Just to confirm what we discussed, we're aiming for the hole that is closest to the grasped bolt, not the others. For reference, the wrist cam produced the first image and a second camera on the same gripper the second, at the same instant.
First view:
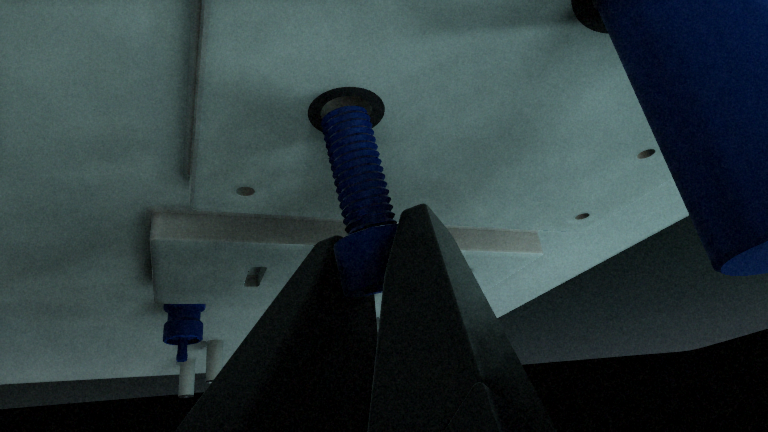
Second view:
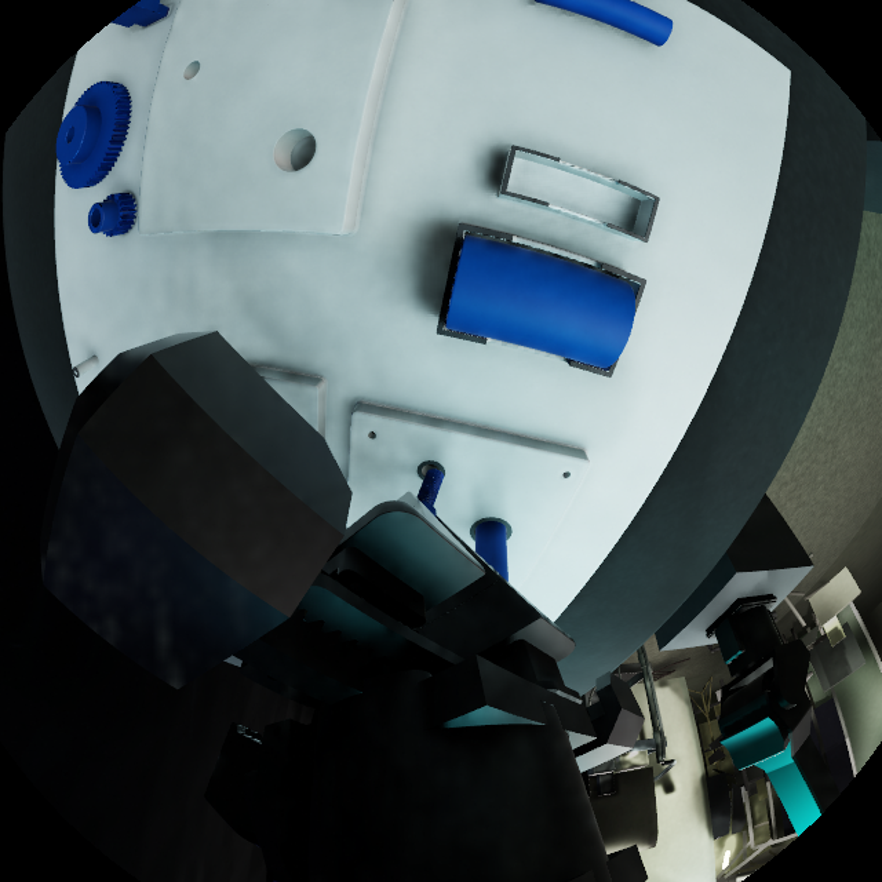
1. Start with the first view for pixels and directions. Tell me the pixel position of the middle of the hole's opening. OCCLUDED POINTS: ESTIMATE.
(346, 113)
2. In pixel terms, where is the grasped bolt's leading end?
(344, 118)
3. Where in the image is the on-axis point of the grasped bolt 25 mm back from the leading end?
(380, 265)
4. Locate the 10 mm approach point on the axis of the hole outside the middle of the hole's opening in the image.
(352, 162)
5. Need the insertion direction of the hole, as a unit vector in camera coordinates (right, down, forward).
[-0.12, -0.89, 0.44]
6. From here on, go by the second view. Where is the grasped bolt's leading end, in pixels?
(435, 474)
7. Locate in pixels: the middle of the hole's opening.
(431, 472)
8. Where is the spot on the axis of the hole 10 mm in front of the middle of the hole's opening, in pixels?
(428, 485)
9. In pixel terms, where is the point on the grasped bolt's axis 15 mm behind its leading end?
(425, 499)
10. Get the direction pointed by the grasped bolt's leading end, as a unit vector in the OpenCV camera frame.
[0.26, -0.65, 0.72]
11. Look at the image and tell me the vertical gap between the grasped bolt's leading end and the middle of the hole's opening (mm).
2.8 mm
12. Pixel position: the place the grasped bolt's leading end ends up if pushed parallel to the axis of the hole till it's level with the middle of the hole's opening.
(435, 470)
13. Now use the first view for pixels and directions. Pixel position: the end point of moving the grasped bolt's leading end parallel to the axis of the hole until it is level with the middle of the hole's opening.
(343, 104)
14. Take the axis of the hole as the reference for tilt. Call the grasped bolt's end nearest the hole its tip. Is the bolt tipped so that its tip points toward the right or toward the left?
Its tip points toward the left.
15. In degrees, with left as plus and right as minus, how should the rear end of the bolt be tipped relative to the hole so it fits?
+7°
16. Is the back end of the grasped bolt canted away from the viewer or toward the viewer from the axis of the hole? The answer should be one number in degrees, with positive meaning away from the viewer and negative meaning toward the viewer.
+12
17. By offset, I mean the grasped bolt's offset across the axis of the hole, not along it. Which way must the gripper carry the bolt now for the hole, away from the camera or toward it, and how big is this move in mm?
Away from the camera, 2.3 mm.
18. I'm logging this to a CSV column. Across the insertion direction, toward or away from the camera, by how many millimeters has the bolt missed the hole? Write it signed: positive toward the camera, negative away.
2.3
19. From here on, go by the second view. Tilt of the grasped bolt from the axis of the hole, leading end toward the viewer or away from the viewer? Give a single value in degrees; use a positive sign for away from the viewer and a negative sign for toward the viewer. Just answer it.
-10
